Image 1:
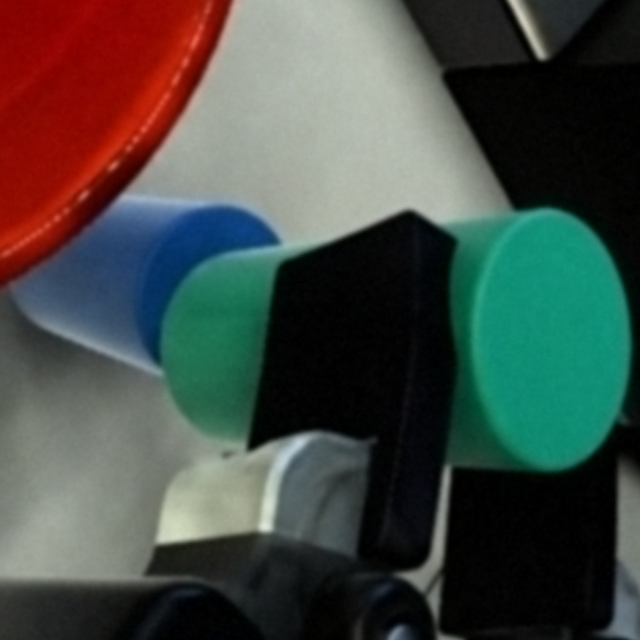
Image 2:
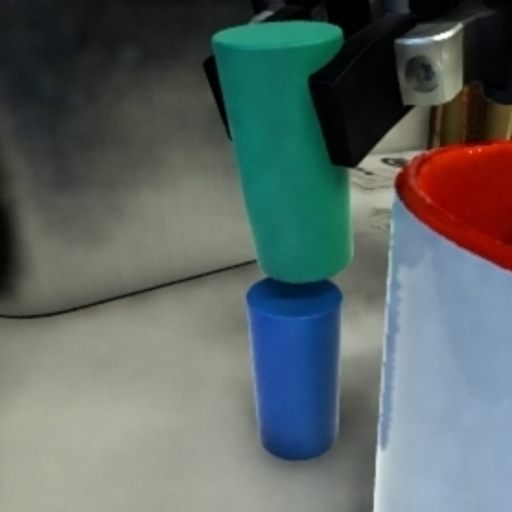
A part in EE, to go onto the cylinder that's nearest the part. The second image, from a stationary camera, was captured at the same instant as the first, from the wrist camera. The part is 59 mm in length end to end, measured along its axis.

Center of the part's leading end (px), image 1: (241, 349)
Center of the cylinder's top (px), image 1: (220, 298)
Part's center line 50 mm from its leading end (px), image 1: (500, 343)
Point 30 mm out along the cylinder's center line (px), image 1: (336, 324)
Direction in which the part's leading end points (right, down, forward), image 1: [-0.71, 0.13, 0.69]
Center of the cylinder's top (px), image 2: (295, 293)
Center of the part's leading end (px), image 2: (305, 256)
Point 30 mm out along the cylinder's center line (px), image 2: (293, 195)
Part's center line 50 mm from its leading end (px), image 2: (283, 75)
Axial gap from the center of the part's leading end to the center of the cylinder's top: 10 mm
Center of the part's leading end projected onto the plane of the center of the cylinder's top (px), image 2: (305, 284)
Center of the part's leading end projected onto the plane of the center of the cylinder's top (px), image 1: (208, 339)

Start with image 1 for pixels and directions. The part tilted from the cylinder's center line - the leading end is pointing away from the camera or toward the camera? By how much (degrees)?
Toward, 1°

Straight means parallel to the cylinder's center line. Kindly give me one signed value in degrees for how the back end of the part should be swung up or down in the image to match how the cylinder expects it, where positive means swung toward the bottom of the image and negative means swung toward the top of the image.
+10°

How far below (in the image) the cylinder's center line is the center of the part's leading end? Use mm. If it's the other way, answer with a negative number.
7

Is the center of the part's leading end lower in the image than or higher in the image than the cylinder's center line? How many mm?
Lower, 7 mm

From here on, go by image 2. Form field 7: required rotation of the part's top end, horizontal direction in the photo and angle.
Right, 6°

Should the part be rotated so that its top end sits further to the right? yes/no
yes

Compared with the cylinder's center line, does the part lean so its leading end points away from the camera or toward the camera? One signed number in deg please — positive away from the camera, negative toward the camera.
8

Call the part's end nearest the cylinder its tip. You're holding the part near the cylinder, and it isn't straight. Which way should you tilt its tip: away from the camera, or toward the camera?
toward

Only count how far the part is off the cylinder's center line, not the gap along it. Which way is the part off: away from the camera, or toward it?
away
